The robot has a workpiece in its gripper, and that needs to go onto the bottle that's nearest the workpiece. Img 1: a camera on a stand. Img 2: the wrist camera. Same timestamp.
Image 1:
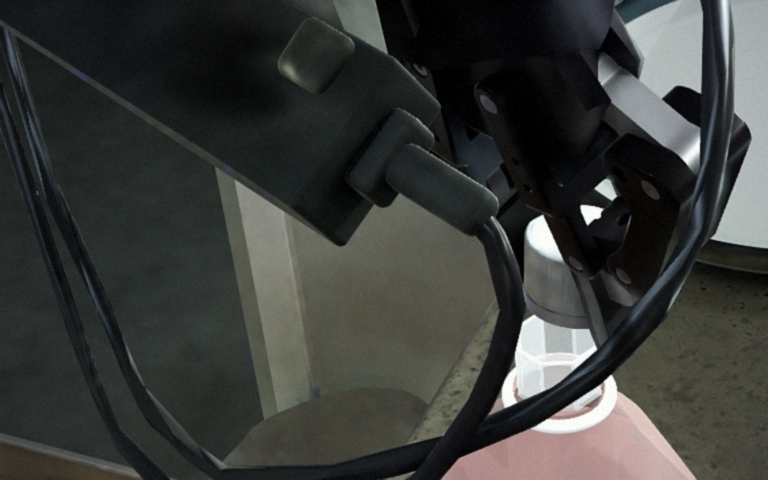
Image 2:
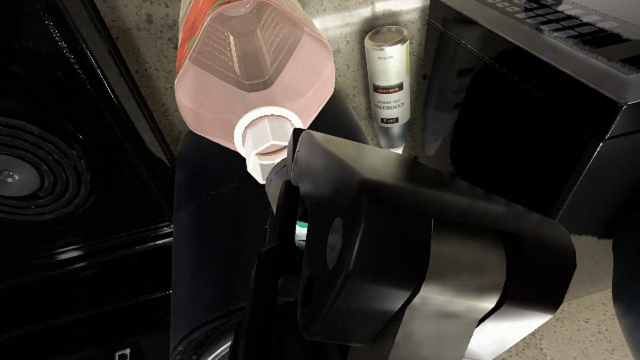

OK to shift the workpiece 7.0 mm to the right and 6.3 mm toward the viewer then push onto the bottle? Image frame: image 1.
No. That move goes the wrong way. Swing the workpiece's tail end 4° to the left and 4° toward the viewer, pivoting on its leading end. Shift the workpiece 7.0 mm to the left and 6.3 mm toward the viewer. Then push it straight on.
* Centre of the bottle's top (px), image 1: (557, 336)
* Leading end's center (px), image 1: (579, 296)
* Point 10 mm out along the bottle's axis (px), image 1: (555, 308)
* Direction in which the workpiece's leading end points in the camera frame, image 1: [0.03, 0.83, 0.55]
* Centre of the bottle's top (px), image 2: (277, 164)
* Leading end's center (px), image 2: (301, 179)
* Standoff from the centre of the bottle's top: 8.8 mm
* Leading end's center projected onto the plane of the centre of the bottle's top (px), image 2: (297, 166)
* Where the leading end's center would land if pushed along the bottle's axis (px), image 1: (581, 320)

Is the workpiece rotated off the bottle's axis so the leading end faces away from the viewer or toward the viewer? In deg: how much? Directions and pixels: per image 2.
Toward, 3°

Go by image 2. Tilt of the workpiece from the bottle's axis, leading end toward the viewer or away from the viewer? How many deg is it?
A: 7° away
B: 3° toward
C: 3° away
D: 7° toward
B
